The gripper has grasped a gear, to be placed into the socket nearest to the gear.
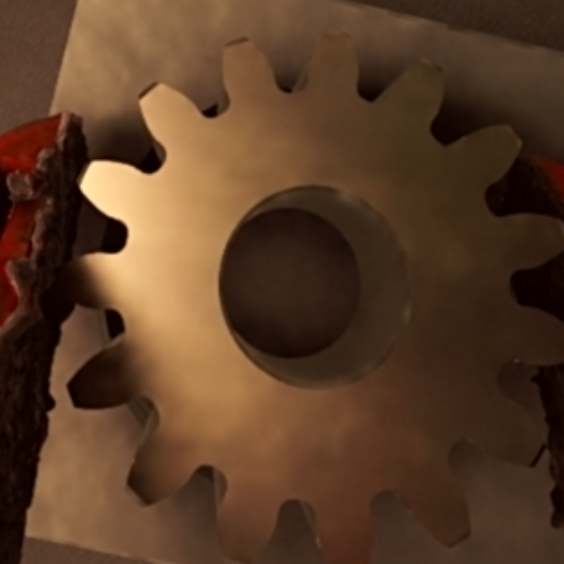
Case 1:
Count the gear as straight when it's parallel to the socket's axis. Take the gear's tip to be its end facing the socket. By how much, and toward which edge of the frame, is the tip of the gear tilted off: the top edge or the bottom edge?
10° toward the bottom edge

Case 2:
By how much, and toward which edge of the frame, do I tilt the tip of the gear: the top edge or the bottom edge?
10° toward the top edge

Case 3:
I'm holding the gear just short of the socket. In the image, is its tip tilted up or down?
Down

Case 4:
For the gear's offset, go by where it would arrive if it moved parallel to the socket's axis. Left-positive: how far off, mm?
1.3 mm

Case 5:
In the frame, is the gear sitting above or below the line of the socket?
Above

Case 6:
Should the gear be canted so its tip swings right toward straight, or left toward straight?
Left

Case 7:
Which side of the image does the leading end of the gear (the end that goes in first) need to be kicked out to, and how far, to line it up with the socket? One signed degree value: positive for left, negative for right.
4°

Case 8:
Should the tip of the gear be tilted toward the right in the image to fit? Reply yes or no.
no
